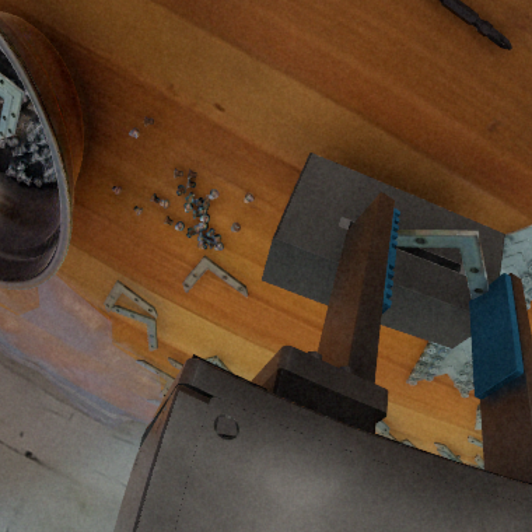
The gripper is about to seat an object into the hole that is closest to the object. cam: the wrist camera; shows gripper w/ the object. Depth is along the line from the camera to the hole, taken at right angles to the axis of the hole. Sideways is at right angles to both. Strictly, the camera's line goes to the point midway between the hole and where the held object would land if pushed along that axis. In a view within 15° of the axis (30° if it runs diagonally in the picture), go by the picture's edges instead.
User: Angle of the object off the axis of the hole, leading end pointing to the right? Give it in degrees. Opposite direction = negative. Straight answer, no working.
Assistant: -8

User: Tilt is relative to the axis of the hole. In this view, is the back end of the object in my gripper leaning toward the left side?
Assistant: No

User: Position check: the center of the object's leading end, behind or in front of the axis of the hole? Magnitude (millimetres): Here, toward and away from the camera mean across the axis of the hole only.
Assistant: 17.8 mm in front

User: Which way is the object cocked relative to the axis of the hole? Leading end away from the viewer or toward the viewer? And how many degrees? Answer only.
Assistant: 6 degrees toward

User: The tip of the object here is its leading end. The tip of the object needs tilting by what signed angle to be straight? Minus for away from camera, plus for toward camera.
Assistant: -6°

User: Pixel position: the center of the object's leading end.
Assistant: (422, 272)

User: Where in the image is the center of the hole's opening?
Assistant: (406, 247)

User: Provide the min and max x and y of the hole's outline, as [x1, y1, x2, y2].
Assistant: [348, 220, 461, 272]

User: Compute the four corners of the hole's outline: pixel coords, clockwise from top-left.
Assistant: (350, 220), (461, 264), (459, 272), (348, 229)

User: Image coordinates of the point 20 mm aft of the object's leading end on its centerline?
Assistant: (452, 251)

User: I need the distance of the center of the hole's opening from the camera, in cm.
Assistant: 22.4 cm

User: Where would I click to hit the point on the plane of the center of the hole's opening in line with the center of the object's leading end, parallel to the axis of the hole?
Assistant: (404, 291)
